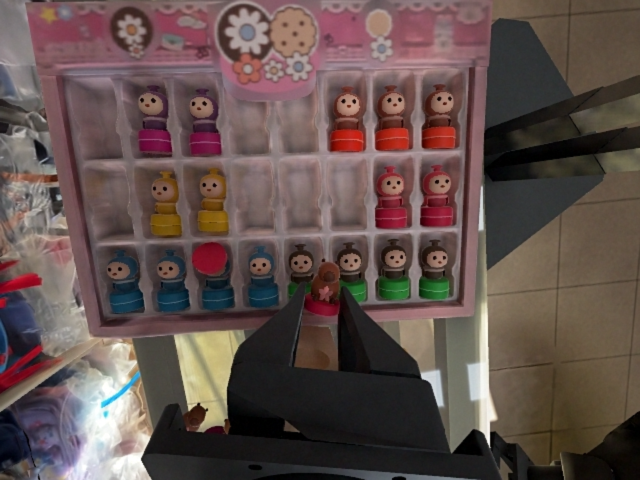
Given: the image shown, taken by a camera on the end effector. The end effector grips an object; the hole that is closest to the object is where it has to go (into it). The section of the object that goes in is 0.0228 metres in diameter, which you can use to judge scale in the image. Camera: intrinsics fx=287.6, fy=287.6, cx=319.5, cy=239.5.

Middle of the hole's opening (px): (309, 358)
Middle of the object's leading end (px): (320, 308)
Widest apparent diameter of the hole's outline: 41 px
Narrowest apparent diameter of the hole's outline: 23 px
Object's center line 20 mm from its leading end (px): (327, 277)
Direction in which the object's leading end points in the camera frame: [-0.19, 0.97, 0.17]
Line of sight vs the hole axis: 58.7 degrees
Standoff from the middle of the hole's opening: 35.8 mm
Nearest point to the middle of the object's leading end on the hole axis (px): (316, 306)
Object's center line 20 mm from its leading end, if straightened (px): (324, 277)
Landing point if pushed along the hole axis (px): (313, 361)
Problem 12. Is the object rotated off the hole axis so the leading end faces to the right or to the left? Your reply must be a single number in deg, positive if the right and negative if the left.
-4.0
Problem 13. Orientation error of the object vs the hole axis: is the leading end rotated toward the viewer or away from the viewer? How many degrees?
0.8 degrees away
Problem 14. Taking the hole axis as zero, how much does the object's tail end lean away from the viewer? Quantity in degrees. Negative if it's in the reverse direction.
-0.8
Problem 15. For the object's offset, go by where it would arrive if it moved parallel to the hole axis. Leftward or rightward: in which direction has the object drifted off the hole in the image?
Rightward
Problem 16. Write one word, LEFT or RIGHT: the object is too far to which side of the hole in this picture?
RIGHT
